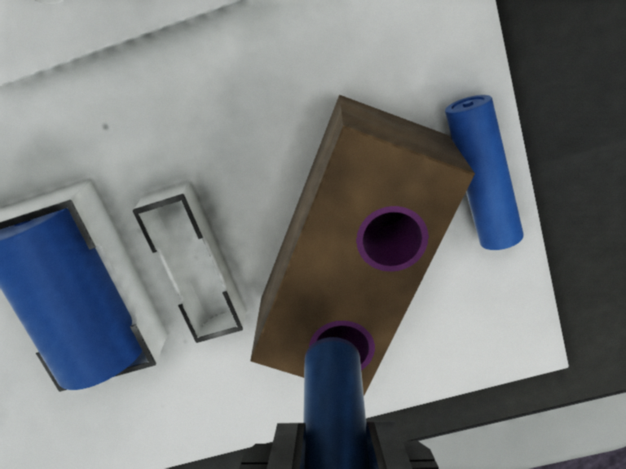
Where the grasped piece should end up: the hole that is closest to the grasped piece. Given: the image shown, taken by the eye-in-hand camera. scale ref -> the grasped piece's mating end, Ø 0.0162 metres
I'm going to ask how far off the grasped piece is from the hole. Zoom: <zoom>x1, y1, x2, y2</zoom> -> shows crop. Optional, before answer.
<zoom>200, 169, 500, 469</zoom>
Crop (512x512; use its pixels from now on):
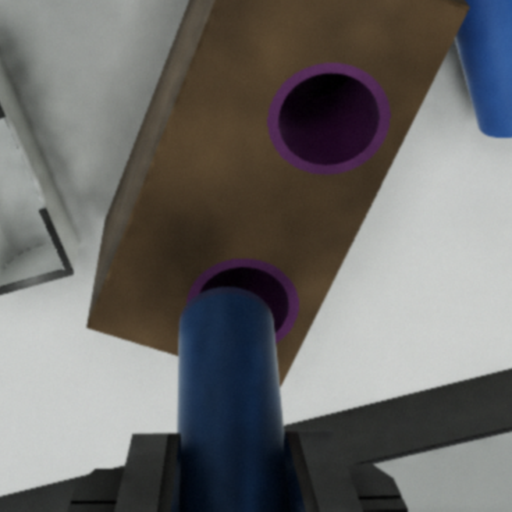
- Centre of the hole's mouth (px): x=242, y=306
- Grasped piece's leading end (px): x=226, y=322
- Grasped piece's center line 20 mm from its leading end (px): x=229, y=406
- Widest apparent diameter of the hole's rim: 93 px
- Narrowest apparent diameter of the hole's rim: 77 px
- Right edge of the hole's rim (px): x=289, y=305
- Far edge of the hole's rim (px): x=243, y=345
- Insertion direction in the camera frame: [0.01, -0.41, 0.91]
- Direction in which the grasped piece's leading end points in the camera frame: [0.00, -0.47, 0.88]
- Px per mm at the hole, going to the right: 5.5
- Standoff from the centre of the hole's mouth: 11.7 mm
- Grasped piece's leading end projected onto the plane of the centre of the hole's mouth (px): x=225, y=284
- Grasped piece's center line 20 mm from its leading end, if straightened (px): x=228, y=399
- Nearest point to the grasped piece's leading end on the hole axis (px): x=244, y=346

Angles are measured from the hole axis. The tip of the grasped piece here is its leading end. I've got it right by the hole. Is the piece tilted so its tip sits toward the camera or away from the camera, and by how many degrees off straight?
Tip toward the camera, 4°

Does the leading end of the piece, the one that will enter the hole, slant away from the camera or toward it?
toward

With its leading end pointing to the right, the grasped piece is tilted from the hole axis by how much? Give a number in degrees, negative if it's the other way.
-1

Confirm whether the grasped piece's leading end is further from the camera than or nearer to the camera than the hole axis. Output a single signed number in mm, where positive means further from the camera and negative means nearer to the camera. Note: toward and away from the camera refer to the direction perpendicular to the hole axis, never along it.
-5.0

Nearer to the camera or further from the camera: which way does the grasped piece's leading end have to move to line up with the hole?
Further
